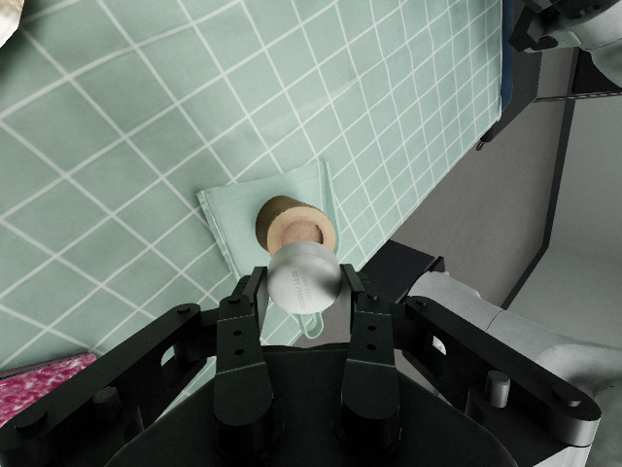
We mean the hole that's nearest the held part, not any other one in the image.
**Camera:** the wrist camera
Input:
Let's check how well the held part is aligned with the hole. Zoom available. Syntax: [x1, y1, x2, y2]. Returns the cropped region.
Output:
[200, 130, 390, 320]
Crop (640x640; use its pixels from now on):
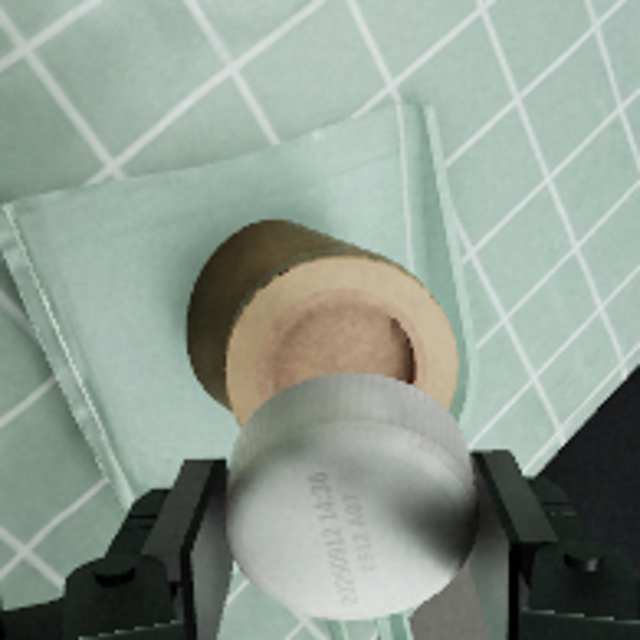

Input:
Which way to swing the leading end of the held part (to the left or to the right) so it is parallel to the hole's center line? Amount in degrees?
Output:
7 degrees left

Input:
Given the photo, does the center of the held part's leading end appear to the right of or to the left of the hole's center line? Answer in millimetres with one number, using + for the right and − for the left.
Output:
-3.2

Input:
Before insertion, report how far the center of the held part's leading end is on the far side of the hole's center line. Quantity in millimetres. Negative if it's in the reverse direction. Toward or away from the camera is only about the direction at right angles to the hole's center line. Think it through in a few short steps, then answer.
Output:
Leading end at [350, 471], hole at [342, 372]
Gap along the axis ≈ 102.2 mm
Pushed straight in, it lands at [319, 324]
Its miss has a component of 51.6 px nearer to the camera
Scale that way ≈ 3.38 px/mm
Offset = 51.6 / 3.38 = 15.3 mm
=> -15.3

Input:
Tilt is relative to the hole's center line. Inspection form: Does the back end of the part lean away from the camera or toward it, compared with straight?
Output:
The back end leans 14° away from the camera.

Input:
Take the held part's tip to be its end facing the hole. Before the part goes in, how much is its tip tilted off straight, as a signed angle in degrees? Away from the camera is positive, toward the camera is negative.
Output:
-14°

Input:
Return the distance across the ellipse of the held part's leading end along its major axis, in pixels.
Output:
240

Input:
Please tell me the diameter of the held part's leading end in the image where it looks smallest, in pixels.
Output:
188

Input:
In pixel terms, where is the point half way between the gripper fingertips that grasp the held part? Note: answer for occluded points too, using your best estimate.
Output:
[349, 519]

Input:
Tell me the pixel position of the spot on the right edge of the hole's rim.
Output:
[414, 355]

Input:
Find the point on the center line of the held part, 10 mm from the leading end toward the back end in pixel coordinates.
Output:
[351, 510]

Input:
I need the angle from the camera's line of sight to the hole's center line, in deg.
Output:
18

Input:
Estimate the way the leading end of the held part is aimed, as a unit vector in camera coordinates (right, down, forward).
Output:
[-0.04, -0.52, 0.86]

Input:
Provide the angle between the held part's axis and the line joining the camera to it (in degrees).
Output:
39

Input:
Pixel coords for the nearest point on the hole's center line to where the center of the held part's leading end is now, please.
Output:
[386, 544]

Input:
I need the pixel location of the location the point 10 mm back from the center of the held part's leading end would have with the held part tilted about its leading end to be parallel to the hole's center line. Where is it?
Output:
[356, 496]

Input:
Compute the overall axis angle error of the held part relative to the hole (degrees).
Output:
16
